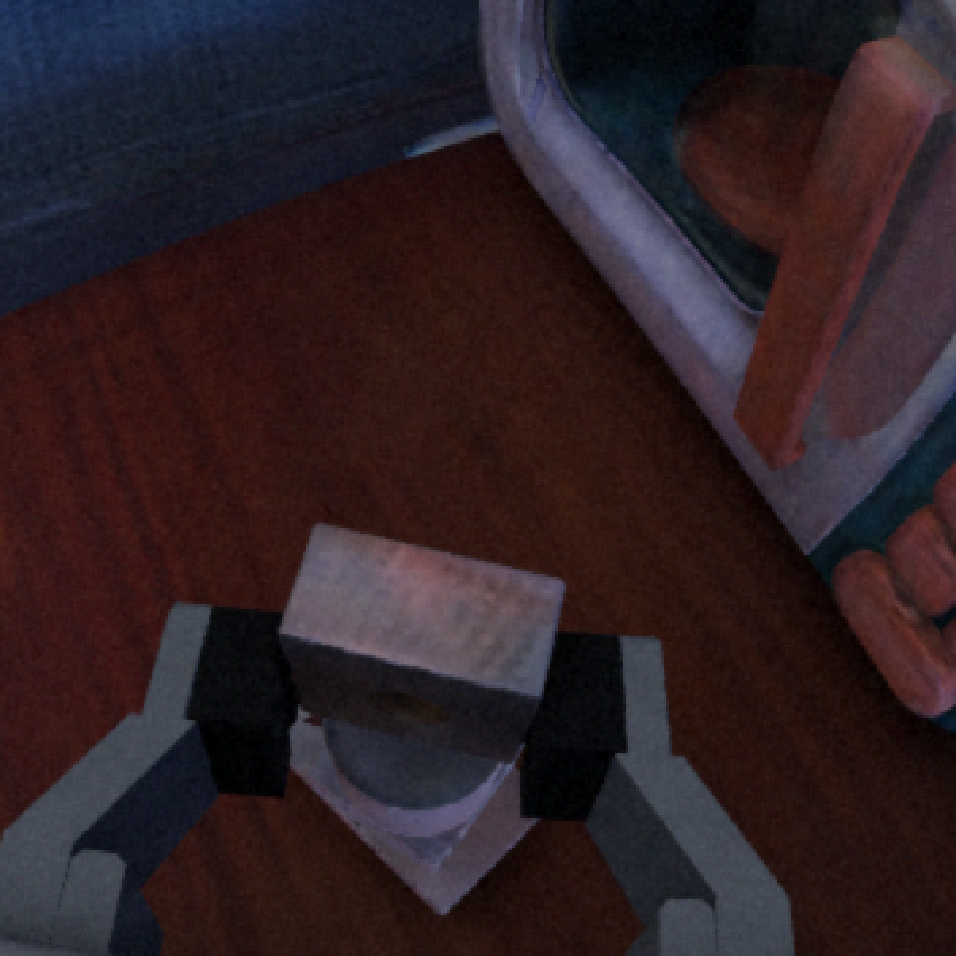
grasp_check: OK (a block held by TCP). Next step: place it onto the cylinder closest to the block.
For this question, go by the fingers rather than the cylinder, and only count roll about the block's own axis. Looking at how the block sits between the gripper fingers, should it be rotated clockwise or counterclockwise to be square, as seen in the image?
Counterclockwise
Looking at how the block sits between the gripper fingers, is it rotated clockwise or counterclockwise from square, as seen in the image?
Clockwise
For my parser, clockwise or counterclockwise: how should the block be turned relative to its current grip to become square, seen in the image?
counterclockwise
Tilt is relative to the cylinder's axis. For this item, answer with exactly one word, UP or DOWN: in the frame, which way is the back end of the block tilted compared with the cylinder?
UP
